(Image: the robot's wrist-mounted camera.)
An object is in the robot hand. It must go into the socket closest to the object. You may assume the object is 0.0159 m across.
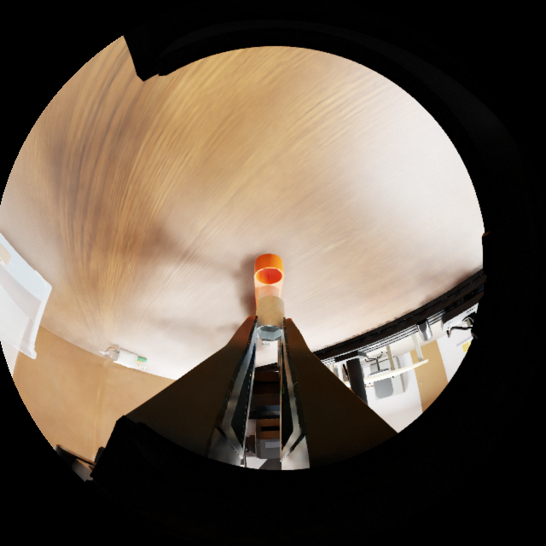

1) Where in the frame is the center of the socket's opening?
[269, 276]
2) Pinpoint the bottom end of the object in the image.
[270, 304]
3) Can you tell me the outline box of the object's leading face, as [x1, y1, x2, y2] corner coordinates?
[257, 294, 284, 313]
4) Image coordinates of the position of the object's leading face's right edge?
[284, 304]
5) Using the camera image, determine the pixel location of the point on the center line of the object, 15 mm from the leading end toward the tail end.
[269, 325]
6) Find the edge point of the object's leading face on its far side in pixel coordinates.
[270, 313]
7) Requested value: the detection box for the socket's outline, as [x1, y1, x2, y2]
[256, 268, 282, 284]
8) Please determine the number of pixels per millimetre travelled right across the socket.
1.6
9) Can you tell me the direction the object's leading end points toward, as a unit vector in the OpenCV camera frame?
[0.02, -0.61, 0.79]
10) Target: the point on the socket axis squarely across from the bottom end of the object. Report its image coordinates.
[270, 301]
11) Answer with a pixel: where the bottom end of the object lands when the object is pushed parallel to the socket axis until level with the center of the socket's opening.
[269, 279]
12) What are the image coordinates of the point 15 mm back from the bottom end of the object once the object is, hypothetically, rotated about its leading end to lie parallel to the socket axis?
[271, 328]
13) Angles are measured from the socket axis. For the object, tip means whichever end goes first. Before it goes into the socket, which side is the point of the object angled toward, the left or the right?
It's angled toward the right.
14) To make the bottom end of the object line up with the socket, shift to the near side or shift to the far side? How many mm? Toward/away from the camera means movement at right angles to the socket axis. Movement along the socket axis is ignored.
3.4 mm to the near side
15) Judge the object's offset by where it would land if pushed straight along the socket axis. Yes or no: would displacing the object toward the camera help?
Yes
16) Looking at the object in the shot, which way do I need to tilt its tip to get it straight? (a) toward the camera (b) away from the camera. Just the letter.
a
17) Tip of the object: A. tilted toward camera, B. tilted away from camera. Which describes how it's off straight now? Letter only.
B
